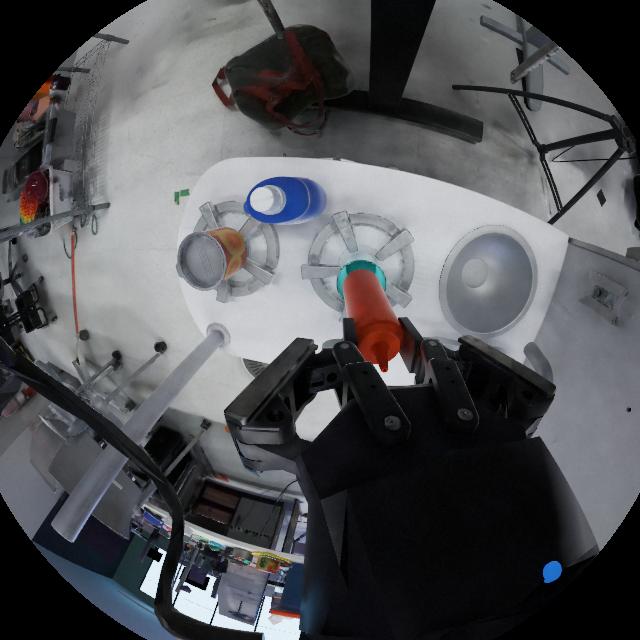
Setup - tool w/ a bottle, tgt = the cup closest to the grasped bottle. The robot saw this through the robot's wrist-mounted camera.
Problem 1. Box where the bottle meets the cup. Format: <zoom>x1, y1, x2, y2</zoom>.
<zoom>240, 210, 420, 390</zoom>
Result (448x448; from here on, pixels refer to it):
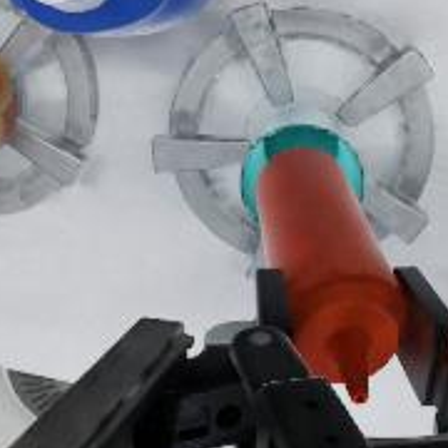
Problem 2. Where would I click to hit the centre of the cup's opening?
(302, 185)
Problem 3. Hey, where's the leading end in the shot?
(301, 190)
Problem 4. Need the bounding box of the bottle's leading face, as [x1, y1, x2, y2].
[255, 146, 347, 231]
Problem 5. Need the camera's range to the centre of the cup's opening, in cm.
23.7 cm
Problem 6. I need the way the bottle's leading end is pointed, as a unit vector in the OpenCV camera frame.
[0.01, -0.53, 0.85]
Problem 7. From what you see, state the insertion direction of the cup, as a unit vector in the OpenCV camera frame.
[0.15, -0.43, 0.89]
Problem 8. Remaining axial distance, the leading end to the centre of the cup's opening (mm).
Hard to tell at this size: about 0 to 8 mm. A closer look would help.
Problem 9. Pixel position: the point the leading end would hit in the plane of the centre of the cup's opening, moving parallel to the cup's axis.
(301, 186)
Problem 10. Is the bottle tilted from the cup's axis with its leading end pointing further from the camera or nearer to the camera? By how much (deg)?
7° nearer
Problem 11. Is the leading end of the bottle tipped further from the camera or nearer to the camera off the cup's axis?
Nearer
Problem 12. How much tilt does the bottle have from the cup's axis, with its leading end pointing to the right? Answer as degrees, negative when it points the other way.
-7
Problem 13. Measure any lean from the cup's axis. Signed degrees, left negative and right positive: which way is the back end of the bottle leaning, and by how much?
+7°
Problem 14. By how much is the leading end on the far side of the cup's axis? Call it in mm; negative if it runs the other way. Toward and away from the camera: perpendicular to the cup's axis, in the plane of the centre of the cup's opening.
0
